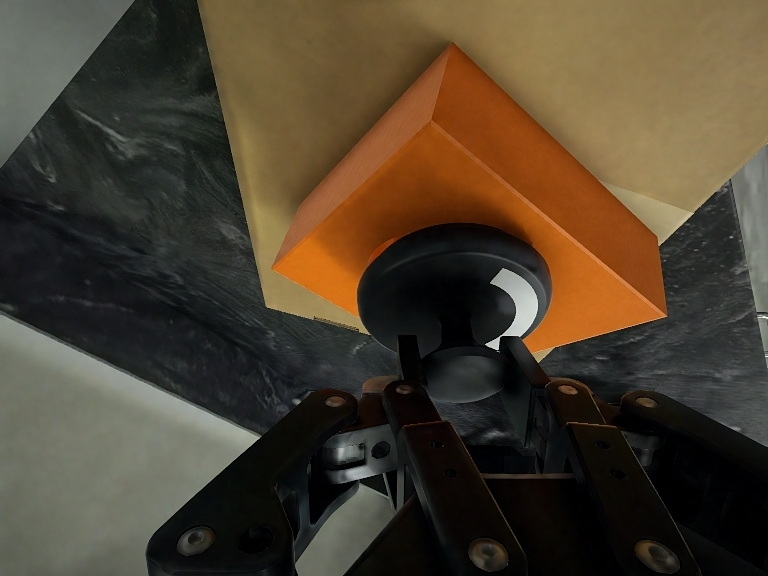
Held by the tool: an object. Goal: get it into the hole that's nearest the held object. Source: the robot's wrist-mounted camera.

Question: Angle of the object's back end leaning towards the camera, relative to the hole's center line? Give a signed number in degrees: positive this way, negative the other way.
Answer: 7
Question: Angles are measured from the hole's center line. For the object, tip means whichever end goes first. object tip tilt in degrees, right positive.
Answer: -13
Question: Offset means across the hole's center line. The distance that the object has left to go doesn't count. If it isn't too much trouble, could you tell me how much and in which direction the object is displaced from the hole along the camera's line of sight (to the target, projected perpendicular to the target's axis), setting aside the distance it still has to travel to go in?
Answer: 18.1 mm toward the camera
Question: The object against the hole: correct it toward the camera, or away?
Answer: away
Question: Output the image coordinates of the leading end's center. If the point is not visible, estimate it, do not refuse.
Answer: (450, 284)
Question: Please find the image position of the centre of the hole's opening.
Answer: (448, 287)
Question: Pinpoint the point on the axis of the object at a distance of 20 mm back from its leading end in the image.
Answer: (455, 324)
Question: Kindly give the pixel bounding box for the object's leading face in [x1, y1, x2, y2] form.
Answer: [368, 222, 535, 331]
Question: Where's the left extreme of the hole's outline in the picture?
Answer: (366, 273)
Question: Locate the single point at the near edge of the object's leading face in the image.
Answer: (459, 222)
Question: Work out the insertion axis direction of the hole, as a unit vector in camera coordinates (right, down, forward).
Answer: [0.22, -0.82, 0.53]
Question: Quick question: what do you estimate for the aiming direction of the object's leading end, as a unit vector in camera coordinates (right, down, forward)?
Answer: [0.00, -0.76, 0.64]
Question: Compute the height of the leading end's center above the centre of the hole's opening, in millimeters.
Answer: 10.6
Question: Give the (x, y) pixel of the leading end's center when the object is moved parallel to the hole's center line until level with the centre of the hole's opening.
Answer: (454, 264)
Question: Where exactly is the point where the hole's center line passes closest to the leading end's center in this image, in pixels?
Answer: (444, 307)
